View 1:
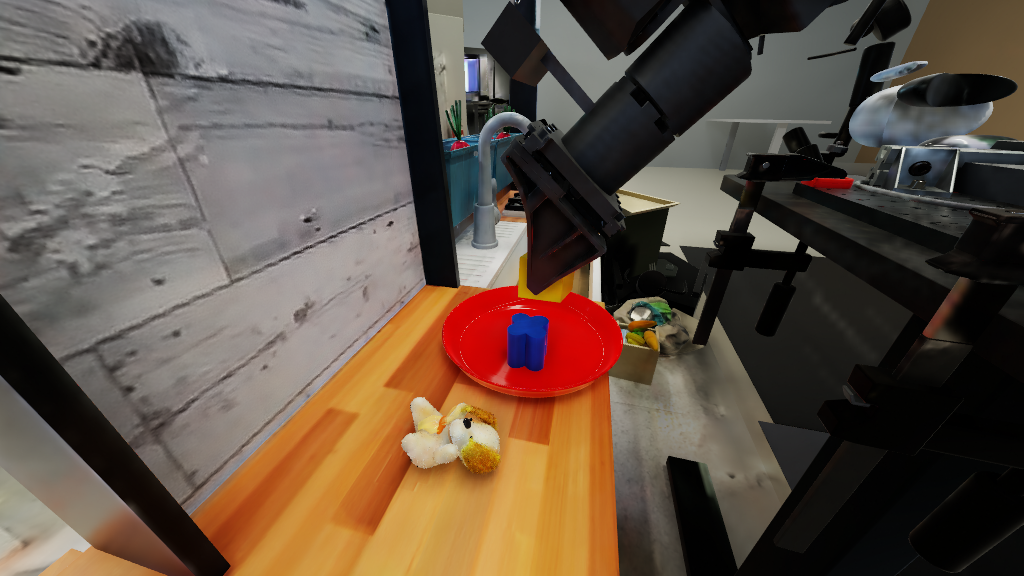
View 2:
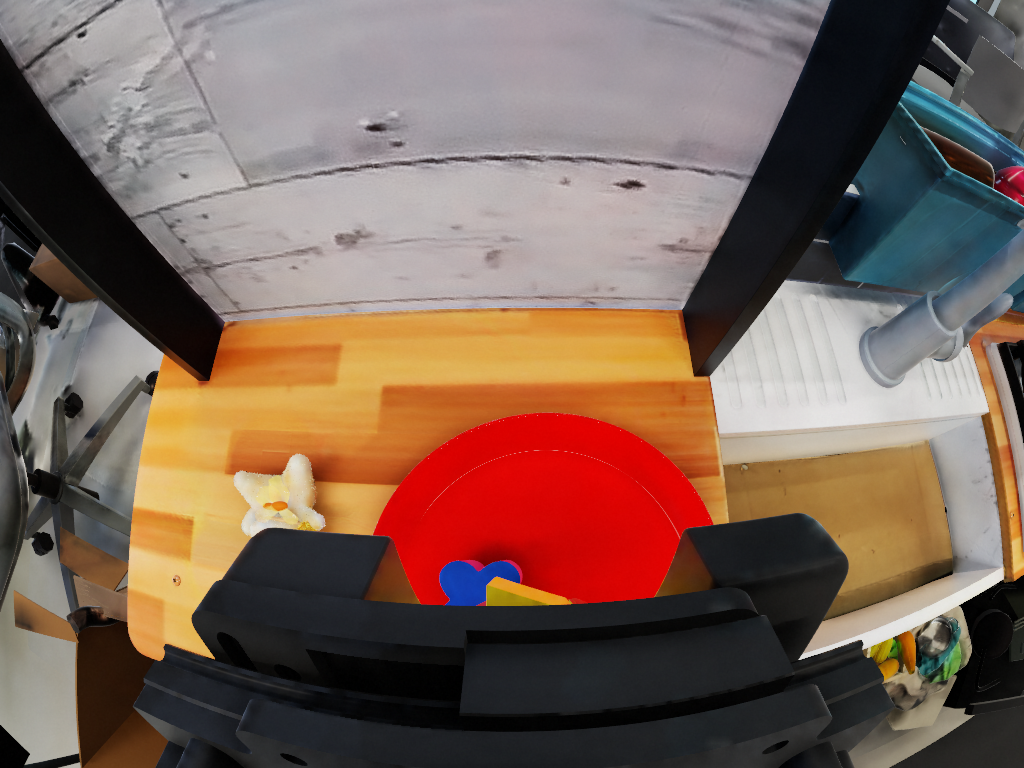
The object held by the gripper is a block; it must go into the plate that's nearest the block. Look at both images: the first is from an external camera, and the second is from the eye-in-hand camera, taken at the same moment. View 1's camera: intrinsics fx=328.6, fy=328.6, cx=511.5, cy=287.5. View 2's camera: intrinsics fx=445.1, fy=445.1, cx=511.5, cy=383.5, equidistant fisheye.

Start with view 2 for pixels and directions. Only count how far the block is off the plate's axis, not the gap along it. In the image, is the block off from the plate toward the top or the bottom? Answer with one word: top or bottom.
bottom
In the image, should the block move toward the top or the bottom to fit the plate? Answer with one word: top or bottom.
top
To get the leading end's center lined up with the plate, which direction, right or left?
right
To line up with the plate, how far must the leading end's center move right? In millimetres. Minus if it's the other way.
9
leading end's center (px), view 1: x=545, y=293
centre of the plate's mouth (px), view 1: x=531, y=325
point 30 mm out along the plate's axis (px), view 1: x=532, y=300
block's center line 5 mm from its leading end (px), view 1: x=546, y=288
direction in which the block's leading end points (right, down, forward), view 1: [-0.02, 0.88, 0.48]
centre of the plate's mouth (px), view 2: x=548, y=592
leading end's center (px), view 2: x=531, y=635
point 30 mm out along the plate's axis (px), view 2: x=553, y=597
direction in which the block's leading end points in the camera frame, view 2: [0.03, 0.36, 0.93]
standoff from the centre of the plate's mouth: 44 mm
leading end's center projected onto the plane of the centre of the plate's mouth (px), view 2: x=529, y=619
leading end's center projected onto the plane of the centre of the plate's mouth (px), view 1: x=543, y=332
